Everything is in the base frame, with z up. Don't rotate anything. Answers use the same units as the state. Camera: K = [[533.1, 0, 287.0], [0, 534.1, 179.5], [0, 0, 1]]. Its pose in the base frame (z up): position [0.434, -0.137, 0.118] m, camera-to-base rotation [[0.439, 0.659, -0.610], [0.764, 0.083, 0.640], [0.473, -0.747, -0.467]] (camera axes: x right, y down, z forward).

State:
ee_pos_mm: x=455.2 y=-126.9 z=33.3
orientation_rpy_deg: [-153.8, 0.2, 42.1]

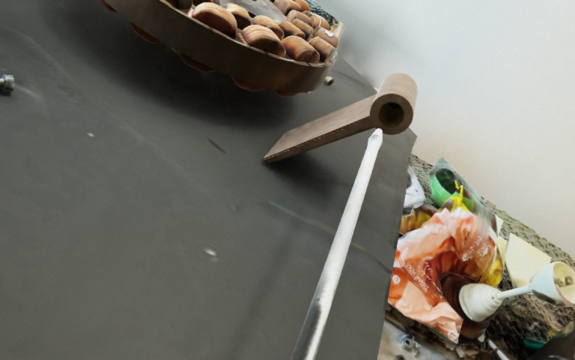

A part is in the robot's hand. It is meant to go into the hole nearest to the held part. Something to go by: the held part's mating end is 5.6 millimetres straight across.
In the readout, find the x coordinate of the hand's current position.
455.2 mm
